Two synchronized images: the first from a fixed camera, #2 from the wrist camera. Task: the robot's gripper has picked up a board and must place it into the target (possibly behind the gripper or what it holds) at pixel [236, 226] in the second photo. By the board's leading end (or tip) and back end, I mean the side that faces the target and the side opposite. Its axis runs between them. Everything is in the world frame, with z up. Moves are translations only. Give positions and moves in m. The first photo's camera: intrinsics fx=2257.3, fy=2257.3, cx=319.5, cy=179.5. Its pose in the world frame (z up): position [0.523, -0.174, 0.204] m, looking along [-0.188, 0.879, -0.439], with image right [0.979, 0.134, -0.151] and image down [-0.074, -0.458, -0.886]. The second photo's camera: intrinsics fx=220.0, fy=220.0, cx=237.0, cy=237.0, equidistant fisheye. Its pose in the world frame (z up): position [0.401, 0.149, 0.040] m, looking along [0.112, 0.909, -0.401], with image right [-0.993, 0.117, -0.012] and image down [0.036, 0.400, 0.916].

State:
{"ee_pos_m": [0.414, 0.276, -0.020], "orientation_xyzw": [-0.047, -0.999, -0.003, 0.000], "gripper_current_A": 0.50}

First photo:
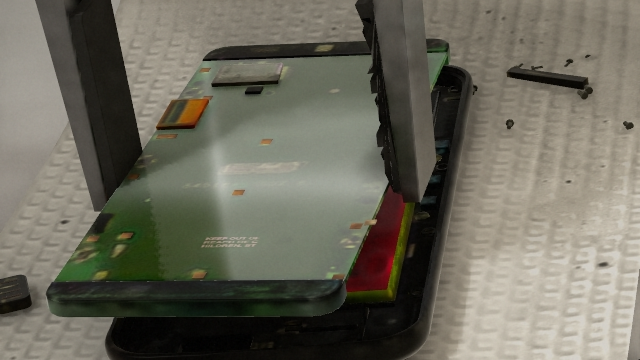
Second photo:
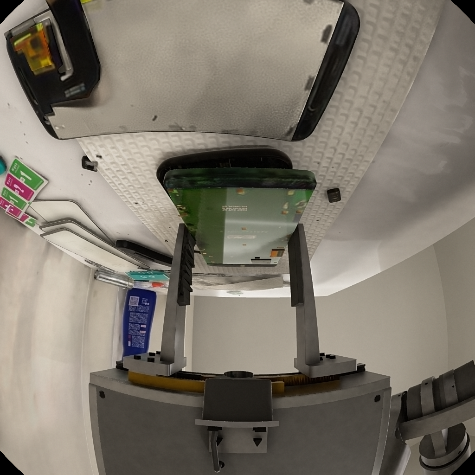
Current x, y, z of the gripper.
[0.414, 0.276, -0.020]

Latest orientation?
[-0.047, -0.999, -0.003, 0.000]
